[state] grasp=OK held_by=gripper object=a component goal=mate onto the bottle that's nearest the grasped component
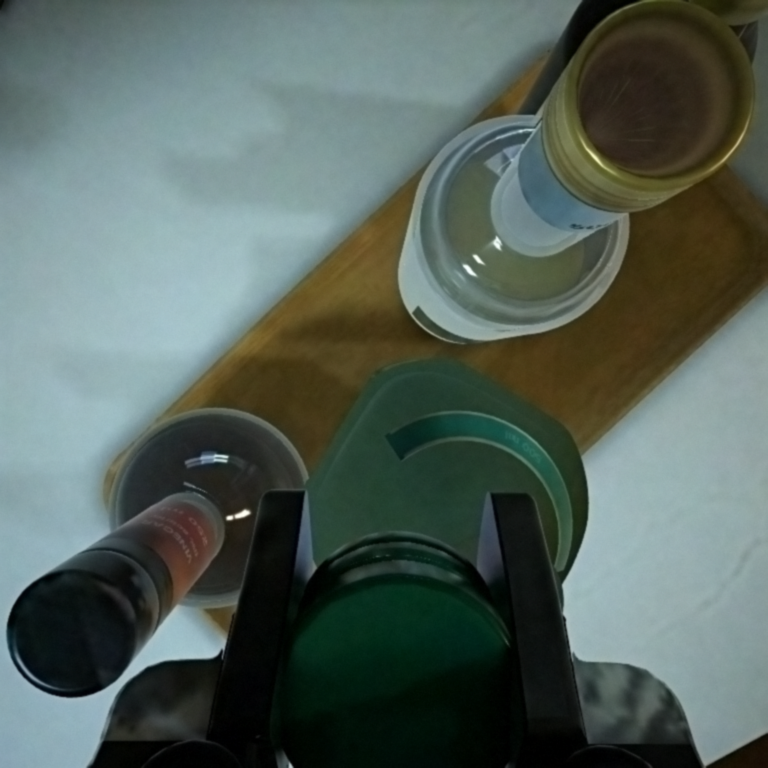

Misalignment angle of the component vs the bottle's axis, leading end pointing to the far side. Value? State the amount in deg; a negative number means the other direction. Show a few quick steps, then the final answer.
Leading end at [396, 628]
20 mm back along its center line: [398, 690]
If it were straight, that would be at [401, 690]
The difference has a component of 1.3 px to the near side
At about 7.83 px/mm, that's 1.3 / 7.83 = 0.2 mm
Its rear end leans asin(0.2 / 20) = 1° that way, so its leading end points to the far side
Answer: 1

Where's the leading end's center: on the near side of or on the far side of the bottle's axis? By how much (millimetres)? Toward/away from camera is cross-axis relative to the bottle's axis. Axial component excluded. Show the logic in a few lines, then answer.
Leading end at [396, 628], bottle at [493, 602]
Gap along the axis ≈ 15.7 mm
Pushed straight on, it lands at [393, 593]
Its miss has a component of 36.1 px to the near side
Scale that way ≈ 5.54 px/mm
Offset = 36.1 / 5.54 = 6.5 mm
Answer: 6.5 mm to the near side

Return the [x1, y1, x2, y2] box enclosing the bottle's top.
[422, 532, 563, 671]

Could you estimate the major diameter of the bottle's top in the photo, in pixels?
143

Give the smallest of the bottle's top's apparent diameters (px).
138

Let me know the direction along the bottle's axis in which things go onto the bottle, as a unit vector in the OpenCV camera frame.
[-0.01, -0.04, 1.00]

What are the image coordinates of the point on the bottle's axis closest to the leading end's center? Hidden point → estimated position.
[510, 638]
